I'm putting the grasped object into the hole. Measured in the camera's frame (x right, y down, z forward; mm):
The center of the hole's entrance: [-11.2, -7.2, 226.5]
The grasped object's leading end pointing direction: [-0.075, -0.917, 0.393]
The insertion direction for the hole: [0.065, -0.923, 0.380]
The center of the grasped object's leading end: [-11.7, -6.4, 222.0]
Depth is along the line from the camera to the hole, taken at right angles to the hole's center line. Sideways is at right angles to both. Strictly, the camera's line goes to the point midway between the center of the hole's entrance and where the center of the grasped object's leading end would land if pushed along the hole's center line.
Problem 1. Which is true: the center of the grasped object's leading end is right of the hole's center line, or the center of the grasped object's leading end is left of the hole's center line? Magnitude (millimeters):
Left, 0.7 mm

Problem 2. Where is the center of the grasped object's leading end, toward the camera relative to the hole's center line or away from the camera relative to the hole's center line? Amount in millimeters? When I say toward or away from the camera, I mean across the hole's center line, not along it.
Toward, 3.8 mm

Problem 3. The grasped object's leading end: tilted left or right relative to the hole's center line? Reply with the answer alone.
Left

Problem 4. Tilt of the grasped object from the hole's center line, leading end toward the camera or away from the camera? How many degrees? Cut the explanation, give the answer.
Away, 1°
